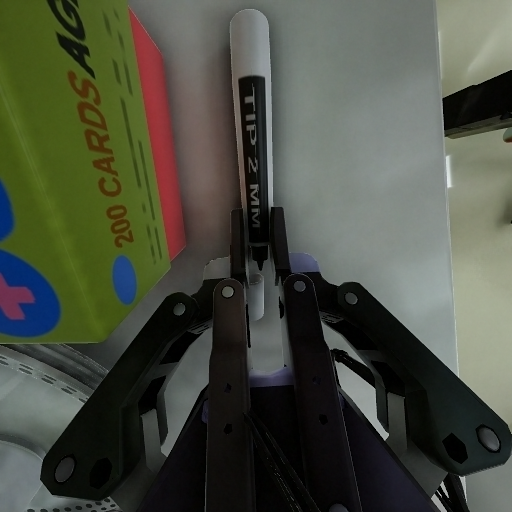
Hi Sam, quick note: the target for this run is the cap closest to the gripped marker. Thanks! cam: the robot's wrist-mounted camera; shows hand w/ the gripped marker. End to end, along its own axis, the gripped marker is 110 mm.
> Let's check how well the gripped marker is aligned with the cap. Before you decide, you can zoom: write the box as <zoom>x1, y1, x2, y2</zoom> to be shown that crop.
<zoom>220, 200, 320, 300</zoom>
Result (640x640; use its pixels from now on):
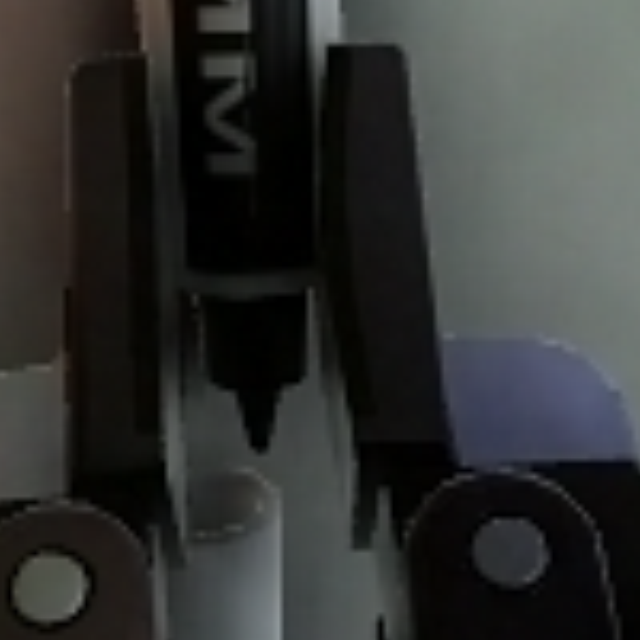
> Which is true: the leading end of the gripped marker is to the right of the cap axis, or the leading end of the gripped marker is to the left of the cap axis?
right
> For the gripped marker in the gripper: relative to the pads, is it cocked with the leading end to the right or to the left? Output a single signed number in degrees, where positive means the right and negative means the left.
0
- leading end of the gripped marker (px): (260, 447)
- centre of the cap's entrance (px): (197, 499)
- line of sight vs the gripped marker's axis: 64°
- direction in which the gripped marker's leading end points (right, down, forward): [0.05, 0.93, 0.37]
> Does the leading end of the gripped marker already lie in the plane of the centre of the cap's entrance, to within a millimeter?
no
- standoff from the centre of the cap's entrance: 4 mm
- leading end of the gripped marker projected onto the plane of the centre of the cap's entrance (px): (261, 487)
